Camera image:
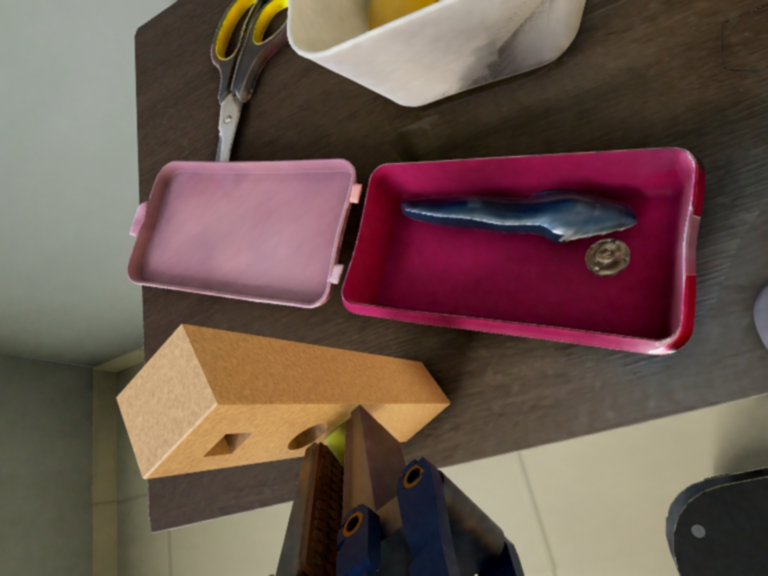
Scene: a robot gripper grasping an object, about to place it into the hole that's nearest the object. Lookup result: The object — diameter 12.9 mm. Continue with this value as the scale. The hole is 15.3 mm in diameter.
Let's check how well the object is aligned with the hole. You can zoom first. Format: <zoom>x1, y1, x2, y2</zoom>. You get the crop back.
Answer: <zoom>250, 320, 420, 490</zoom>
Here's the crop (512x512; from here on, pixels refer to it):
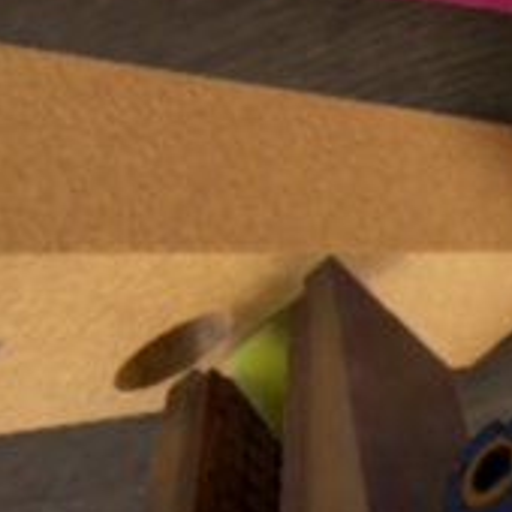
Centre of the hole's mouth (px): (174, 352)
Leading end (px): (264, 324)
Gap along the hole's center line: 2.3 mm
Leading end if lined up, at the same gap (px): (182, 369)
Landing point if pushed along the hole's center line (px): (255, 308)
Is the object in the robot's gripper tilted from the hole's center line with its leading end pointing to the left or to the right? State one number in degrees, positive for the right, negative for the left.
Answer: -6
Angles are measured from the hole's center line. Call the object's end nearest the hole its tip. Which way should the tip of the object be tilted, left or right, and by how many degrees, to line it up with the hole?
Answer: Right, 6 degrees
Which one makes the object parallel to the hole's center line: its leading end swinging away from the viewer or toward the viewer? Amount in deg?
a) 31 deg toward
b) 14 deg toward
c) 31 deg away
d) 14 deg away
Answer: d
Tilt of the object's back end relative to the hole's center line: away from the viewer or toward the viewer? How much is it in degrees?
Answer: Away, 14 deg
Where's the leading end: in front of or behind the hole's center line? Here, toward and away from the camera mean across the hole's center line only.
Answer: Behind
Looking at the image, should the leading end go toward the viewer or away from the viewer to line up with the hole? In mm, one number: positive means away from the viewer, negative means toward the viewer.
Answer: -1.8
